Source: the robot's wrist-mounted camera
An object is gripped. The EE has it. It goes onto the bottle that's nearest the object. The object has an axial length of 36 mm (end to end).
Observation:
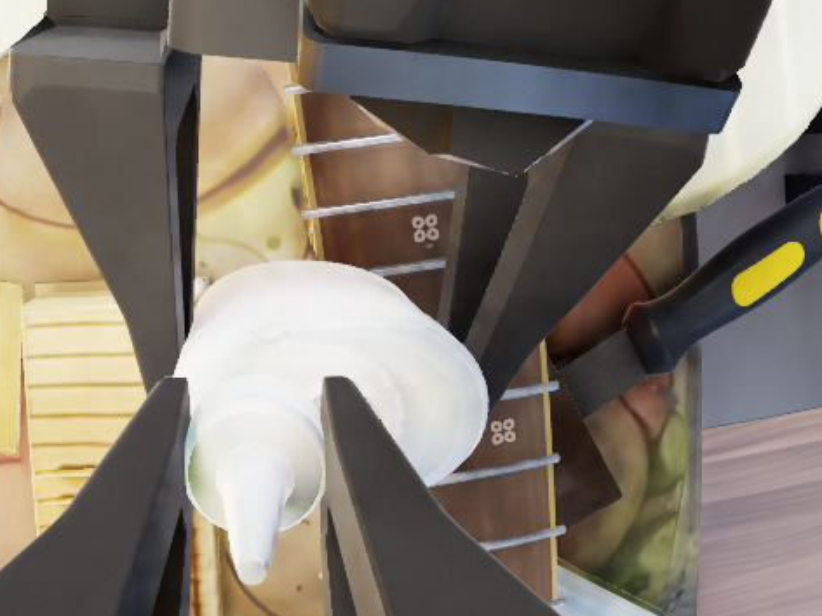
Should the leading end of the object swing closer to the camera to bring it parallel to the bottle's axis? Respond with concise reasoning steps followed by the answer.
If it were straight, the object would be seen about 16° from end-on
It's seen about 19° from end-on
Its back end leans 19 - 16 = 3° farther from the camera, so its leading end points closer to the camera
Answer: no
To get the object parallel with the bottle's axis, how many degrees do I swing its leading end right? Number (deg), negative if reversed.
-1
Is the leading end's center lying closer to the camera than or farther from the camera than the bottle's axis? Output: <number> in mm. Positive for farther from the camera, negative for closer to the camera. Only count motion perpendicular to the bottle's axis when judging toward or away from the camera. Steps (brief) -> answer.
Leading end at [255, 440], bottle at [337, 437]
Gap along the axis ≈ 2.9 mm
Pushed straight on, it lands at [256, 433]
Its miss has a component of 15.5 px closer to the camera
Scale that way ≈ 7.82 px/mm
Offset = 15.5 / 7.82 = 2.0 mm
Answer: -2.0
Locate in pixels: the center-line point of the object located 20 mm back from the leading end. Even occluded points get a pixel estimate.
[254, 504]
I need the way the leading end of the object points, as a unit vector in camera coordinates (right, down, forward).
[0.01, -0.09, 1.00]
